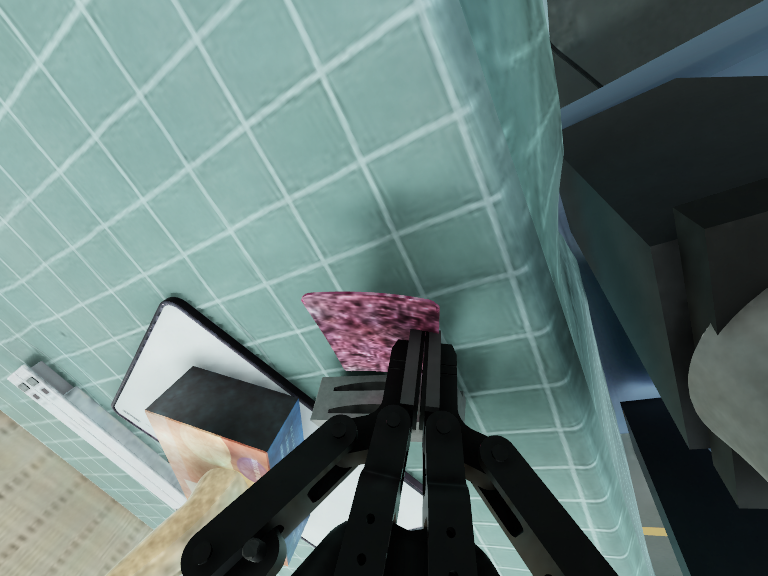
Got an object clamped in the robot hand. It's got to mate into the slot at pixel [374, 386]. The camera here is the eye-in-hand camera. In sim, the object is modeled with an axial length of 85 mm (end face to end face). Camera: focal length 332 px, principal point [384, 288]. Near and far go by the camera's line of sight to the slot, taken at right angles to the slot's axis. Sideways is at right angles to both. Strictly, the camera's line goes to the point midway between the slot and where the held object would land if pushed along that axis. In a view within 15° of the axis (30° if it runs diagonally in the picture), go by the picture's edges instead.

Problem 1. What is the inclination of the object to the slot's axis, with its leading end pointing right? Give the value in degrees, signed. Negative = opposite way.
-6
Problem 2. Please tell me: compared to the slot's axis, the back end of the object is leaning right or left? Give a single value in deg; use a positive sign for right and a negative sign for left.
6
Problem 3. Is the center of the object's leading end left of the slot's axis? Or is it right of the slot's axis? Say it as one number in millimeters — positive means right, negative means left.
12
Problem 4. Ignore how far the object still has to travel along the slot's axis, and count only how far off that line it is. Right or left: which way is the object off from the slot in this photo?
It's off to the right.
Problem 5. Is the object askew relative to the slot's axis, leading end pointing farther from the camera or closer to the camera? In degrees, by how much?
farther, 16°
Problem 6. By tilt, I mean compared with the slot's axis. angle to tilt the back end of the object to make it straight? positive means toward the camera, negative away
-16°
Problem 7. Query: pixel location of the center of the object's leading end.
[390, 373]
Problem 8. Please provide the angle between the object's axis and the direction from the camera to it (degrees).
21°
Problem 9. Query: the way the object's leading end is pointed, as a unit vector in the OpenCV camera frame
[0.12, 0.56, 0.82]
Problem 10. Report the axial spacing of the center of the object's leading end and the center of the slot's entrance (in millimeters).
7 mm
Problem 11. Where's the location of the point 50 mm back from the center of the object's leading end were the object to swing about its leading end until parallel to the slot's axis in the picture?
[355, 325]
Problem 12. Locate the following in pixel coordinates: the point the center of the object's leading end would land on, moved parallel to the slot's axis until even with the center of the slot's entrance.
[394, 378]
